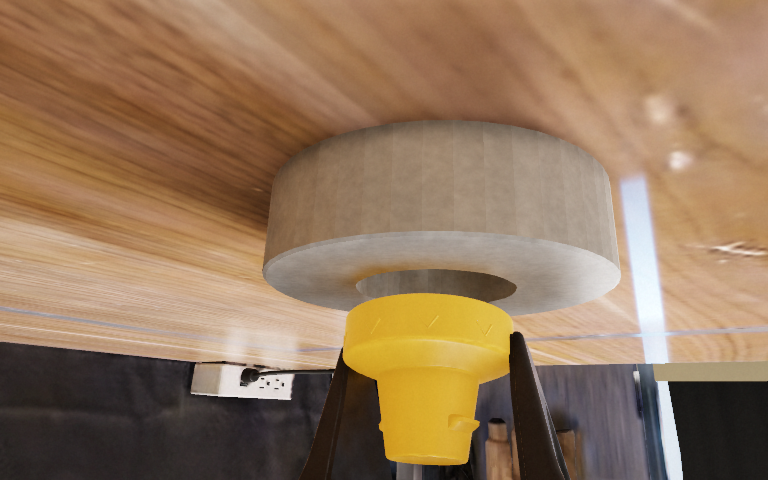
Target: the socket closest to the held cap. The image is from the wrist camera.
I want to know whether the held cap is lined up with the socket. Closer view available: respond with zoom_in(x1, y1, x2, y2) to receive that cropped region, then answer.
zoom_in(260, 70, 650, 460)
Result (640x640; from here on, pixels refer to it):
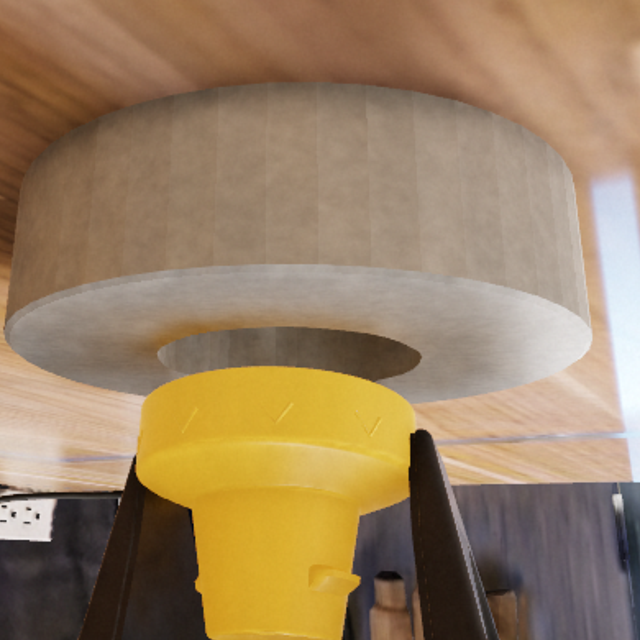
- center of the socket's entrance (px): (287, 361)
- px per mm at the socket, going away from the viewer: 1.4
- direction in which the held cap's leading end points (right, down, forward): [0.06, -0.87, 0.48]
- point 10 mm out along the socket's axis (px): (287, 421)
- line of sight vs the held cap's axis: 70.6 deg
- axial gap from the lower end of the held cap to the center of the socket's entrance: 11.4 mm
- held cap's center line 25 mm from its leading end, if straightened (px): (274, 598)
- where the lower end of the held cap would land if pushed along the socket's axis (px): (276, 345)
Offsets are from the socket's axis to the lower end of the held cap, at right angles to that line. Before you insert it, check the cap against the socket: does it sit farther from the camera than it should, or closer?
Closer
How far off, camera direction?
11.0 mm too close to the camera.
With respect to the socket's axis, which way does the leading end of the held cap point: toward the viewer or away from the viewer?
away
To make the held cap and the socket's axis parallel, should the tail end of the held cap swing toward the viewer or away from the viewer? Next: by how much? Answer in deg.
away, 10.4 deg
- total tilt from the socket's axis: 10.4 deg
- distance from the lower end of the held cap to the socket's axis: 11.1 mm
